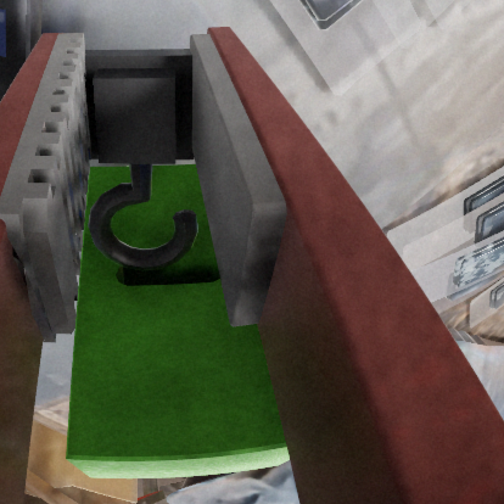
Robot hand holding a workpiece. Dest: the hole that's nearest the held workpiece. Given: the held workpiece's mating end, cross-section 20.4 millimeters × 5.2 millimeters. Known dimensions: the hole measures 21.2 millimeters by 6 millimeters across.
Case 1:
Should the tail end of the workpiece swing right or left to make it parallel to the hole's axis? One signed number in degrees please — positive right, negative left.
1
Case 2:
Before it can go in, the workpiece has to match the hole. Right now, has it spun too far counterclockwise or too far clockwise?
clockwise
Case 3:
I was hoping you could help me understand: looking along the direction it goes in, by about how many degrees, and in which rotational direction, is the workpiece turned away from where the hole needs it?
5° clockwise
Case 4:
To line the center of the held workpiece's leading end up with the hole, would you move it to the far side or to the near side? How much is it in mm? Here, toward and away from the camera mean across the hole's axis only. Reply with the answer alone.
far side, 0.2 mm
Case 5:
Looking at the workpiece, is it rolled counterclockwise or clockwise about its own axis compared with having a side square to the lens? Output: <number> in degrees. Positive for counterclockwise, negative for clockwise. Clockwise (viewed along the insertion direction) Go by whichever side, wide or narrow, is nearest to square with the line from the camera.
-5
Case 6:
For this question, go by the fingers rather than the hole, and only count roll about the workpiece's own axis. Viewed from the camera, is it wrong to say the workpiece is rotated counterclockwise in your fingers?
Yes
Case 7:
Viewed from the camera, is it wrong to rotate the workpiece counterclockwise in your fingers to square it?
No
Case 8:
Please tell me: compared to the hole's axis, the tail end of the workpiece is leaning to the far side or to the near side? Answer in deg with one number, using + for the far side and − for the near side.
17
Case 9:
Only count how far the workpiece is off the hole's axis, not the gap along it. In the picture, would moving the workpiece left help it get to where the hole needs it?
No
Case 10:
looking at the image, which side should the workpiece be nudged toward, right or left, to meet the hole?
right
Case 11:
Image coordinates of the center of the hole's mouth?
[169, 271]
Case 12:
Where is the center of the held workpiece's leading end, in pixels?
[144, 268]
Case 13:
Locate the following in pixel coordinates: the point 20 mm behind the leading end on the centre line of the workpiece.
[141, 183]
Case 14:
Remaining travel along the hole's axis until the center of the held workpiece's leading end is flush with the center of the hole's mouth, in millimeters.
1.7 mm
